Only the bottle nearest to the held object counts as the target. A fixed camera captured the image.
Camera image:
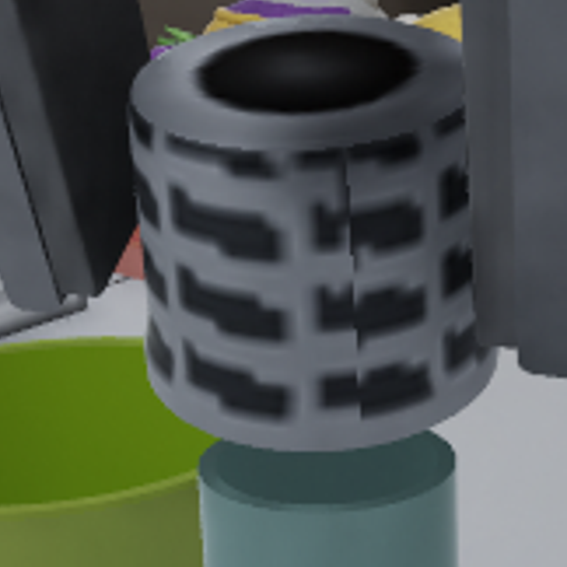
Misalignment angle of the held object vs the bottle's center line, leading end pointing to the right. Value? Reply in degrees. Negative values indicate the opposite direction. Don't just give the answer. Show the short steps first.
Leading end at [321, 348]
20 mm back along its center line: [307, 112]
If it were straight, that would be at [309, 93]
The difference has a component of 3.1 px to the left
At about 13.71 px/mm, that's 3.1 / 13.71 = 0.2 mm
Its tail end leans asin(0.2 / 20) = 1° that way, so its leading end points to the right
Answer: 1
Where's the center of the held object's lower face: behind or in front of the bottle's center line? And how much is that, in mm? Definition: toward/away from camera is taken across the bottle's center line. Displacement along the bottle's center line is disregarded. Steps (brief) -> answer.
Leading end at [321, 348], bottle at [326, 459]
Gap along the axis ≈ 7.9 mm
Pushed straight on, it lands at [325, 443]
Its miss has a component of 16.2 px away from the viewer
Scale that way ≈ 4.75 px/mm
Offset = 16.2 / 4.75 = 3.4 mm
Answer: Behind, 3.4 mm
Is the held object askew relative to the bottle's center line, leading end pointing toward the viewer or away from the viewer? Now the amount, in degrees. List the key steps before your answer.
If it were straight, the held object would be seen about 72° from end-on
It's seen about 58° from end-on
Its tail end leans 72 - 58 = 14° toward the viewer, so its leading end points away from the viewer
Answer: Away, 14°
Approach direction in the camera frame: [0.06, 0.96, 0.27]
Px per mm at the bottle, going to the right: 12.9
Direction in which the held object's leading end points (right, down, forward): [0.08, 0.86, 0.50]
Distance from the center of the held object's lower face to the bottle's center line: 3.4 mm
